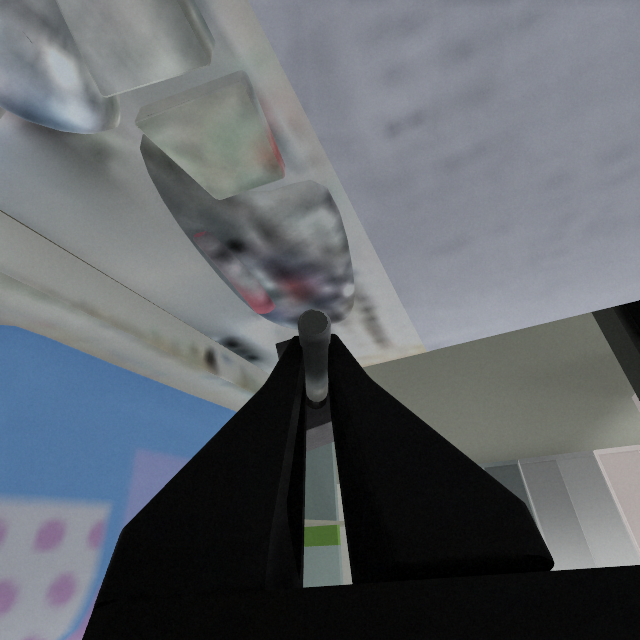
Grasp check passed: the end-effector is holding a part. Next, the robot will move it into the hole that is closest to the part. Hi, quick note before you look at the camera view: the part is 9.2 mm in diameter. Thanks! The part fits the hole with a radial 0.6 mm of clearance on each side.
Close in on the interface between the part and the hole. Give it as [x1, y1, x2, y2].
[270, 340, 370, 440]
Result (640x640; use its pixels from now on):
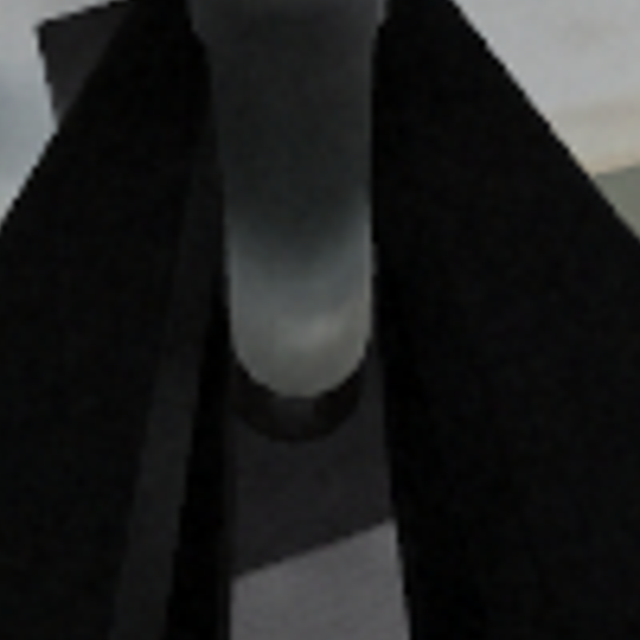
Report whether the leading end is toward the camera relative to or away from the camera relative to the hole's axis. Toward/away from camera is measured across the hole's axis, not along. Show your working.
Leading end at [300, 333], hole at [295, 374]
Gap along the axis ≈ 15.3 mm
Pushed straight in, it lands at [300, 407]
Its miss has a component of 33.0 px toward the camera
Scale that way ≈ 13.23 px/mm
Offset = 33.0 / 13.23 = 2.5 mm
Answer: Toward
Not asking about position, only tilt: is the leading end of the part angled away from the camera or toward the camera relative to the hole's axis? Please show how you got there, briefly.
If it were straight, the part would be seen about 20° from end-on
It's seen about 16° from end-on
Its rear end leans 20 - 16 = 4° toward the camera, so its leading end points away from the camera
Answer: Away
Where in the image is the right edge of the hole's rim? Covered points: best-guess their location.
[365, 374]
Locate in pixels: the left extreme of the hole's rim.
[224, 375]
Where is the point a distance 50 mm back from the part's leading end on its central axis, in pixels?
[288, 32]
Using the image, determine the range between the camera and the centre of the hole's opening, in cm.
17.0 cm
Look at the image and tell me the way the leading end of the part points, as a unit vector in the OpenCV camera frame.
[0.00, 0.47, 0.88]
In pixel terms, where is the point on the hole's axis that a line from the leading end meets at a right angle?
[294, 297]
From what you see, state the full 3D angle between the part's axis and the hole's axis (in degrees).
4°
